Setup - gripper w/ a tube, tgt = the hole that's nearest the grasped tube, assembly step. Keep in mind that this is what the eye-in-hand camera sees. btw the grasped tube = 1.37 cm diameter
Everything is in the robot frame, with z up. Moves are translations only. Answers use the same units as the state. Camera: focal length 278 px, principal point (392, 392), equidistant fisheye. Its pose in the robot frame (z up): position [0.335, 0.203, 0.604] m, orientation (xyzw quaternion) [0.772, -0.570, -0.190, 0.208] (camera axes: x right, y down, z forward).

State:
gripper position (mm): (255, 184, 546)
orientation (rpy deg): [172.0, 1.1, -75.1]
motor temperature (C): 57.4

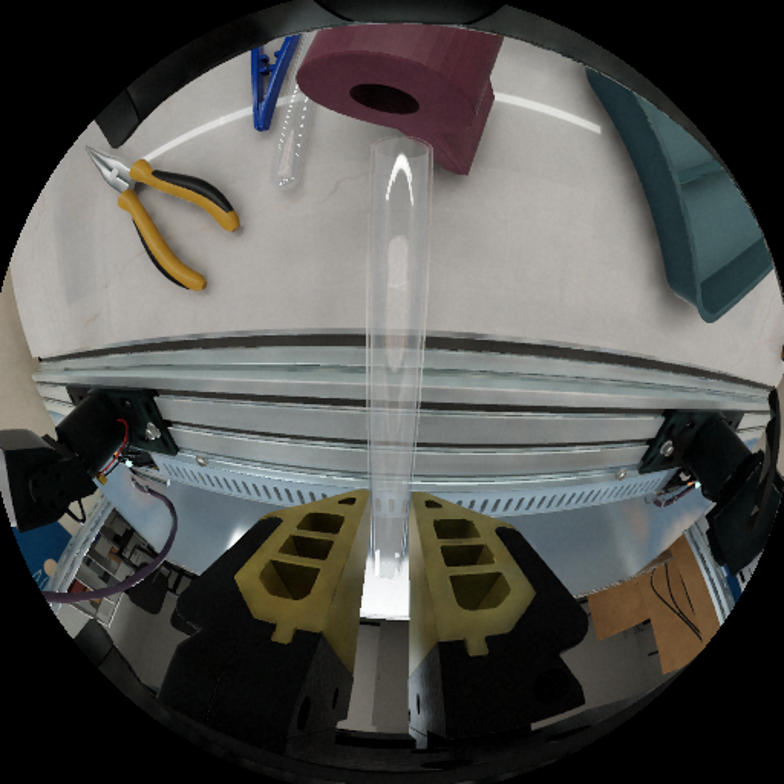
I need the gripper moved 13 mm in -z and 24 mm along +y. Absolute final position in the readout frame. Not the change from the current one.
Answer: (255, 208, 533)
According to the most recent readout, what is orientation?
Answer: [172.0, 1.1, -75.1]
